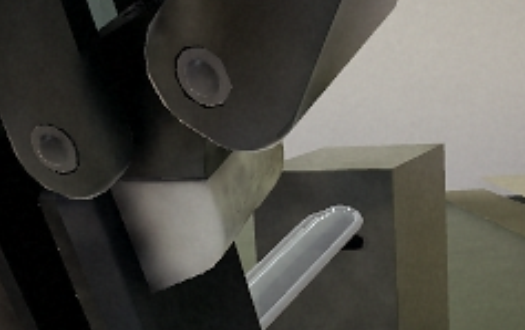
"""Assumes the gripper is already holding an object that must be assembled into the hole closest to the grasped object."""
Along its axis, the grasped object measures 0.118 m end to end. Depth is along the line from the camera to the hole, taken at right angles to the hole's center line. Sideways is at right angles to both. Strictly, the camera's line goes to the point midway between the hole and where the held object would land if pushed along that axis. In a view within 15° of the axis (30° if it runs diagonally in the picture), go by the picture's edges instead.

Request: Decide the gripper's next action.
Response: Swing the object's back end 10 deg up in the image and 17 deg toward the camera, pivoting on its leading end. Move the object 4 mm down in the image and 5 mm away from the camera. Then push it straight in.
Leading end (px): (343,209)
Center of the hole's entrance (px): (331,241)
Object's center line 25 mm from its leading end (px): (273,281)
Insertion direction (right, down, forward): [0.34, -0.23, 0.91]
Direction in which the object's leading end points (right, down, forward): [0.47, -0.49, 0.73]
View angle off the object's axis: 36 deg
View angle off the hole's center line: 20 deg
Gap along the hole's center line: 1 mm
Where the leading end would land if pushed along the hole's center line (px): (345,208)
